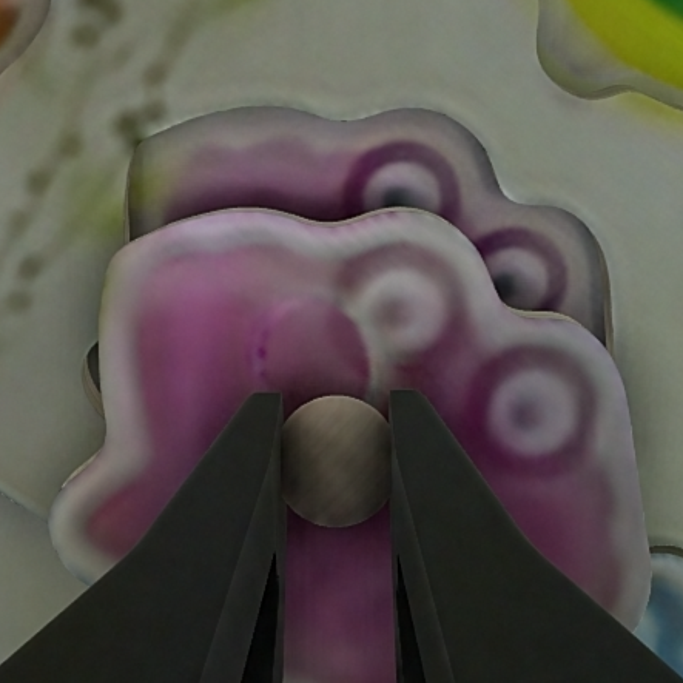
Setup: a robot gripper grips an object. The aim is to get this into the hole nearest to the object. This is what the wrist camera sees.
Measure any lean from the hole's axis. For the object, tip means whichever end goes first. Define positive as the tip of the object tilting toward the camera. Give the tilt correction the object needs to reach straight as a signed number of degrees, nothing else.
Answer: 14

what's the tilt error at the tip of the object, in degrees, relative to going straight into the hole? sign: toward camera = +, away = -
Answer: -14°

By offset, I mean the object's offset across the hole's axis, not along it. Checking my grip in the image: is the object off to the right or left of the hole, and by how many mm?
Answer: Left, 2.8 mm

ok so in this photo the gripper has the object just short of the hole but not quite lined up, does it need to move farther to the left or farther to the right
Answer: farther to the right

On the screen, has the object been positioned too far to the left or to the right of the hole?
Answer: It has been positioned too far to the left.

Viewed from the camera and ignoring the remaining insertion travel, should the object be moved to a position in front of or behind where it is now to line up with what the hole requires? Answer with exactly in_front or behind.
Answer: in_front

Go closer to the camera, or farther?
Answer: Closer.
